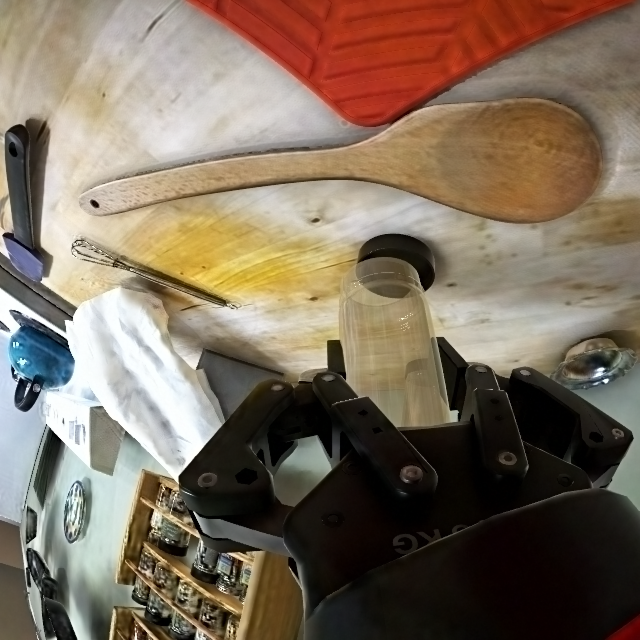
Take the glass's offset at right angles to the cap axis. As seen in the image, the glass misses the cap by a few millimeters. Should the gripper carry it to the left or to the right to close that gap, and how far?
To the right, 8 mm
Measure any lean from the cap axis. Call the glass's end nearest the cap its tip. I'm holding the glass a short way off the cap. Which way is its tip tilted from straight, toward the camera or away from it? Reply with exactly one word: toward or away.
away
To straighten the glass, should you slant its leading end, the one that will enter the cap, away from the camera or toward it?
toward
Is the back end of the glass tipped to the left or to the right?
right
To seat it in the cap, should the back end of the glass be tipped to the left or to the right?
left
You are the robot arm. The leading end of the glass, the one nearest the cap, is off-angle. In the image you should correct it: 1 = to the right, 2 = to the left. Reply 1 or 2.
1
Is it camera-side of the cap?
Yes.
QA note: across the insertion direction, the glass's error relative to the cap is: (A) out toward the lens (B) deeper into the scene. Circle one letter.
A
